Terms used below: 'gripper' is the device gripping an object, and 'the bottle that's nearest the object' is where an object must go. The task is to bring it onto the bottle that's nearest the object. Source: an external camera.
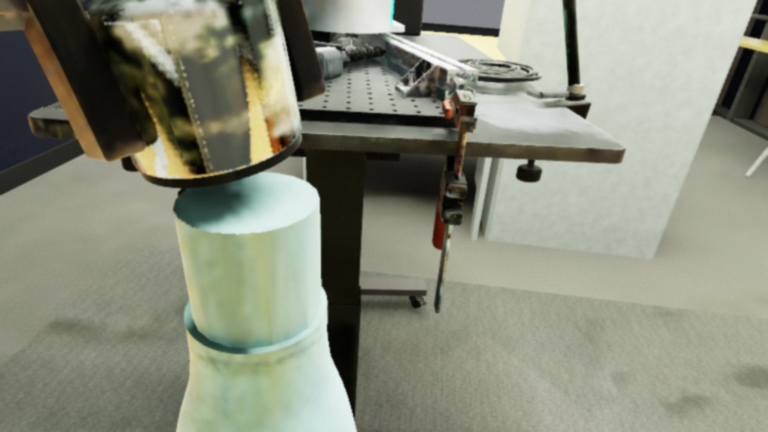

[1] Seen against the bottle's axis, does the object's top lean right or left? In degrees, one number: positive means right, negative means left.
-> -11
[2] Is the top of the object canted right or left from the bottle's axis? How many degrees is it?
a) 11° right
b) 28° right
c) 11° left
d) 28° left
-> c
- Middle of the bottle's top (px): (248, 197)
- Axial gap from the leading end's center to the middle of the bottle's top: 8.8 mm
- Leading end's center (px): (224, 150)
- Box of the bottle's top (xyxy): [173, 170, 320, 233]
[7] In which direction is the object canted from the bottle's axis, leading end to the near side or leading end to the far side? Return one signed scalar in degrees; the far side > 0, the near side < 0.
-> 2
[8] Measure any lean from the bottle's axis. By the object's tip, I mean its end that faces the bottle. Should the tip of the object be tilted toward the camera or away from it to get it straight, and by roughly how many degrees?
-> Toward the camera, 2°
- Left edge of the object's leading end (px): (142, 168)
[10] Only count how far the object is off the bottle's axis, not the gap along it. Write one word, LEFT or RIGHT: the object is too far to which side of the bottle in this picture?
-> LEFT
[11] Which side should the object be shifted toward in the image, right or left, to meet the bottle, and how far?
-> Right, 4.5 mm
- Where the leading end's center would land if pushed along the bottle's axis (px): (227, 185)
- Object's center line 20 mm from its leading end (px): (195, 62)
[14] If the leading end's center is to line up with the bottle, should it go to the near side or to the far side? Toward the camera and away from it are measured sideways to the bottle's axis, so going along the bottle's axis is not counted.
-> Near side
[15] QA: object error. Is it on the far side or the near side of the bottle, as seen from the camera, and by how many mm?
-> Far side, 7.8 mm
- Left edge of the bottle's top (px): (172, 203)
